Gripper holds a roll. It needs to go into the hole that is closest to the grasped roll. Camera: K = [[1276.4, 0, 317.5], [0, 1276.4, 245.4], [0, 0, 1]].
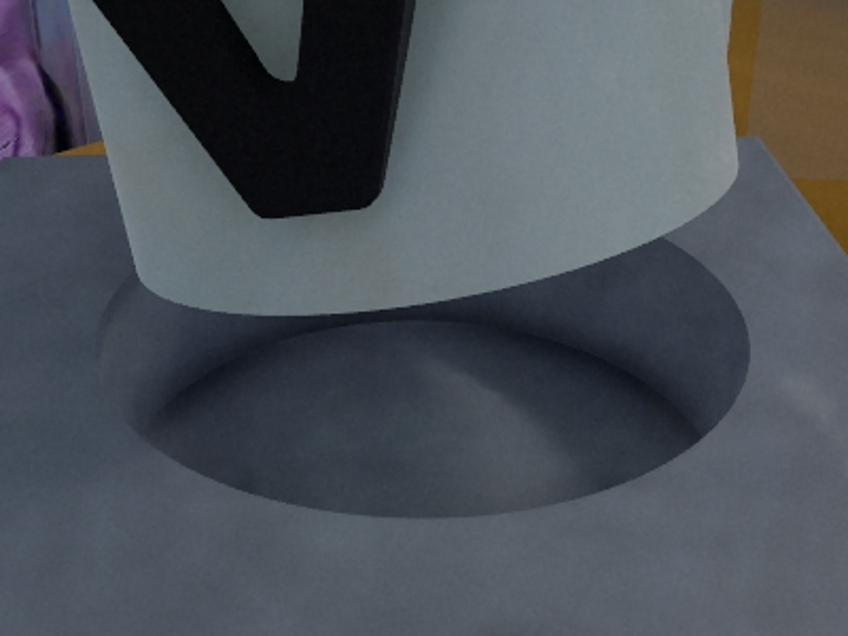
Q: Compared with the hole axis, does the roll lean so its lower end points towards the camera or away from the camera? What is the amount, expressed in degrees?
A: towards, 9°
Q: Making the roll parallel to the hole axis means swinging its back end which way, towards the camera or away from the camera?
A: towards
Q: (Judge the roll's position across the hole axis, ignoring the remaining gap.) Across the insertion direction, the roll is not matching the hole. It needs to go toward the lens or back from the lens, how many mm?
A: Toward the lens, 12 mm.
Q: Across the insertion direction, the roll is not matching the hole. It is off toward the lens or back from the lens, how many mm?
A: Back from the lens, 12 mm.
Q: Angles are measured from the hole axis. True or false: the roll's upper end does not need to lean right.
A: false
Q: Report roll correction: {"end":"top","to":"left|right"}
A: {"end":"top","to":"right"}
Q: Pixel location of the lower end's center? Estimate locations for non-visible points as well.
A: [427, 199]
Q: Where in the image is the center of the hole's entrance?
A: [415, 313]
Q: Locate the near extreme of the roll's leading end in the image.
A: [419, 304]
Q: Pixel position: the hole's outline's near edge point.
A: [414, 518]
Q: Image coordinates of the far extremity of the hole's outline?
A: [416, 183]
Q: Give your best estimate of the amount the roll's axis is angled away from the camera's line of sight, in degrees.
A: 74°
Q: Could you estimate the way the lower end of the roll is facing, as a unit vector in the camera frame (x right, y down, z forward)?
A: [0.20, 0.94, 0.29]
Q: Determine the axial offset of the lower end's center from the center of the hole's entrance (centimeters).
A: 1.2 cm
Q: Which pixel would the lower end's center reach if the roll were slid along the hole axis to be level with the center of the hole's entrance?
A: [427, 274]
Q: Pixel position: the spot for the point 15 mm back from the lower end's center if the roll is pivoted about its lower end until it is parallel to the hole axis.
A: [427, 100]
